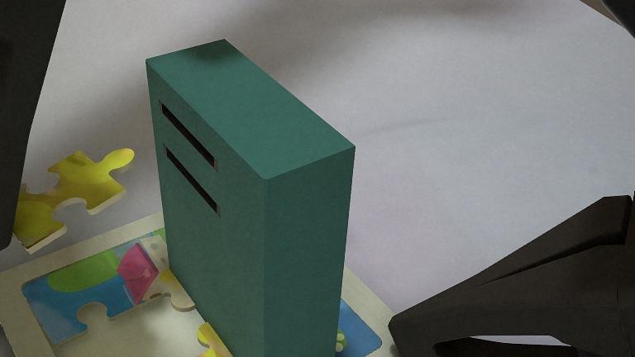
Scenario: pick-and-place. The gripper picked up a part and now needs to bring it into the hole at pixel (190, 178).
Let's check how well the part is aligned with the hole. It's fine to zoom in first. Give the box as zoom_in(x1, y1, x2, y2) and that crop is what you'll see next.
zoom_in(0, 0, 350, 350)
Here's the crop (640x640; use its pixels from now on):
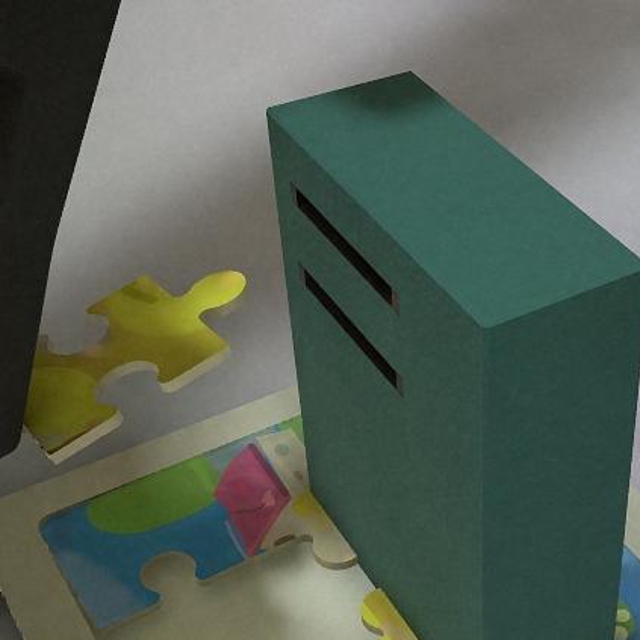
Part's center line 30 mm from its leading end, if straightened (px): (53, 340)
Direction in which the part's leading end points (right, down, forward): [0.74, -0.52, 0.42]
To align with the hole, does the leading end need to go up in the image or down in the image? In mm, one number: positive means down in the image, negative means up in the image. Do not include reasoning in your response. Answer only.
12
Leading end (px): (244, 279)
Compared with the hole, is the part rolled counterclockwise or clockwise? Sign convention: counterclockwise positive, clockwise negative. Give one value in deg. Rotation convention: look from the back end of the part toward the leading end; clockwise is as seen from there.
6.9
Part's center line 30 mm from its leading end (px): (73, 380)
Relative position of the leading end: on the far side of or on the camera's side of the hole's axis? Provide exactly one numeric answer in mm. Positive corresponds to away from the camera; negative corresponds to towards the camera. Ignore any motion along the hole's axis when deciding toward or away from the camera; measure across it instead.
15
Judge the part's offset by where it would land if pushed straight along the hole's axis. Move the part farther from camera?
No
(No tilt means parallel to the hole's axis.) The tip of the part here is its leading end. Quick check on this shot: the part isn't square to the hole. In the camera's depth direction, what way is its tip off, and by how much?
Toward the camera, 1.6°
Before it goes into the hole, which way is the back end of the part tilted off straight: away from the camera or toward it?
The back end is tilted 1.6° away from the camera.
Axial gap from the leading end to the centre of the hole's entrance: 9 mm
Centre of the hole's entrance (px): (348, 326)
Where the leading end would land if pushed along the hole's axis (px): (294, 263)
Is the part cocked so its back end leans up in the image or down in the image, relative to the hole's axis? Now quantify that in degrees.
Down, 12.7°
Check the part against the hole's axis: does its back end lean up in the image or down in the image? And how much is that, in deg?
Down, 12.7°
